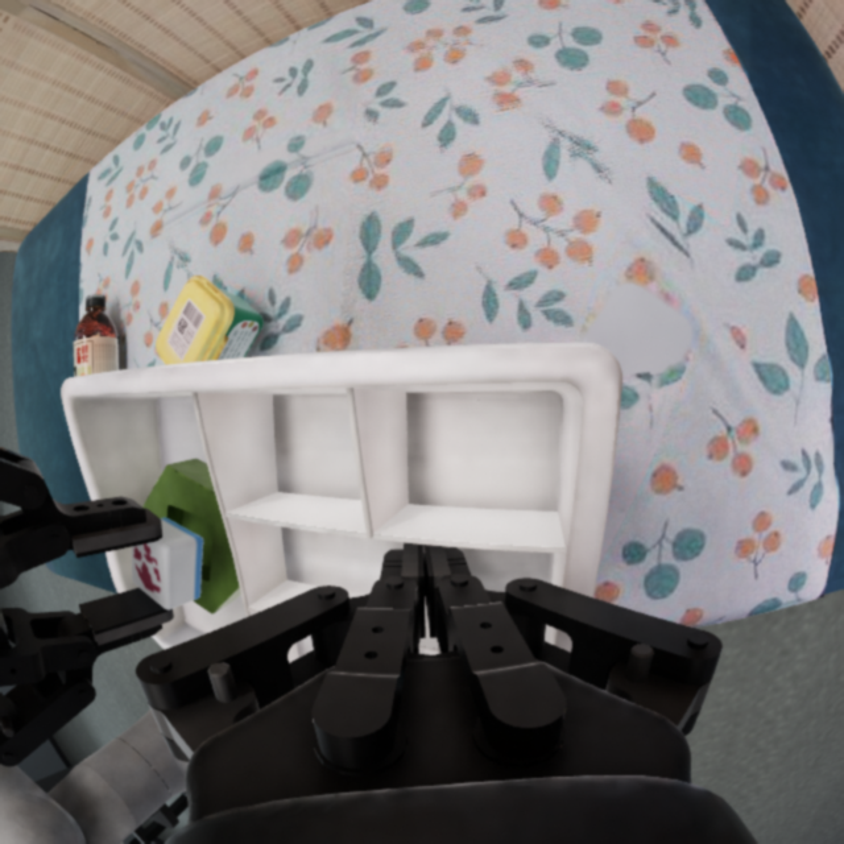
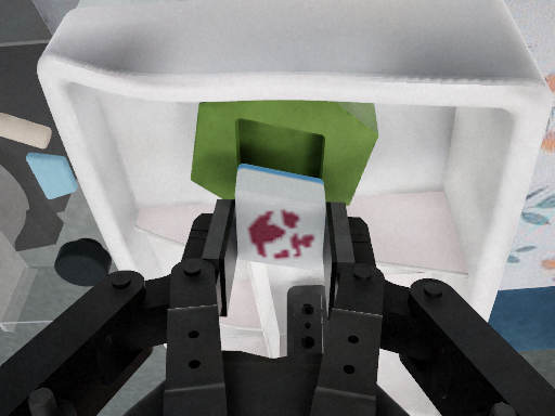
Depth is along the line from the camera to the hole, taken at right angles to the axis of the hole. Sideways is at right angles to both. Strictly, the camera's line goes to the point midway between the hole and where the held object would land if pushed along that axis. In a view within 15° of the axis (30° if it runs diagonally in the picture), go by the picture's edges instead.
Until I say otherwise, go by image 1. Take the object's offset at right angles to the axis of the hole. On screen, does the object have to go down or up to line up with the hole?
Up
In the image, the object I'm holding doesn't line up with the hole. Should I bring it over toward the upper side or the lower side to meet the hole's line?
upper
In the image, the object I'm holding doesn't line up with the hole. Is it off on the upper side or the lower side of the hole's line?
lower
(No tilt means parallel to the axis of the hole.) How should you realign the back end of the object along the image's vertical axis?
Tilt it down
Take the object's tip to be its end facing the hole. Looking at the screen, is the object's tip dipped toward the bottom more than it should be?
Yes
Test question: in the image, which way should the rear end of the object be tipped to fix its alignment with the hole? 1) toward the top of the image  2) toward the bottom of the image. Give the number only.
2
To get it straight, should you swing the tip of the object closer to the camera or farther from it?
farther
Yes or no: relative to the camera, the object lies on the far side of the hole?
No
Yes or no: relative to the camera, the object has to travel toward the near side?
No
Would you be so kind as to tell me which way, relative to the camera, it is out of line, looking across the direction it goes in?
Toward the camera
